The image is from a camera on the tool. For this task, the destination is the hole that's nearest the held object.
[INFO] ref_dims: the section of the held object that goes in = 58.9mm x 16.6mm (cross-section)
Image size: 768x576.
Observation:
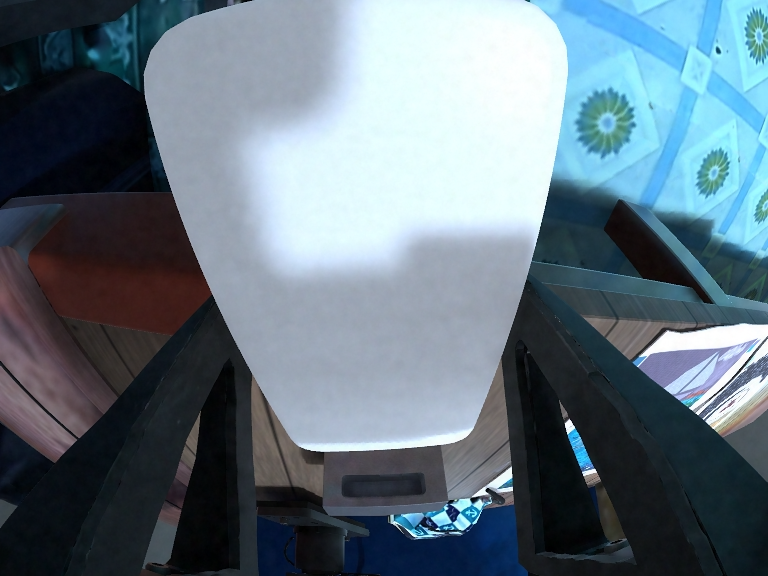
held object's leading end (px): (382, 430)
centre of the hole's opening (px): (383, 485)
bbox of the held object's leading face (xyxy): [309, 405, 458, 453]
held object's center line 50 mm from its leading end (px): (375, 339)
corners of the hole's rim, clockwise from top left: (341, 475), (424, 472), (426, 494), (341, 497)
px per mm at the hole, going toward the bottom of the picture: 1.3
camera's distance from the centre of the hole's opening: 25.6 cm

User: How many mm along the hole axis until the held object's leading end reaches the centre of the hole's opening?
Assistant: Unclear from nearly end-on: about 119 to 146 mm. A side view would help.
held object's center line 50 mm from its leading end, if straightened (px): (387, 340)
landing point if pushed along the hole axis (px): (378, 506)

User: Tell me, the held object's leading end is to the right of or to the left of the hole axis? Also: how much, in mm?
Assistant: left, 3.7 mm

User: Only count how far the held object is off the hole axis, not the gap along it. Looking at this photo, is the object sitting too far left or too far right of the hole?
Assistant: It's sitting too far left.

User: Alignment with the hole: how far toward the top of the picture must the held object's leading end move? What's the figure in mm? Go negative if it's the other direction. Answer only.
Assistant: 16.0

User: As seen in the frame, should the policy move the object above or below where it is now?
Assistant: Above

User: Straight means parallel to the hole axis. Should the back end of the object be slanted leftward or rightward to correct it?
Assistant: It should be slanted rightward.

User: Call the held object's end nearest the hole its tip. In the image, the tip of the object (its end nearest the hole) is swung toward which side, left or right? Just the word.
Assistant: right
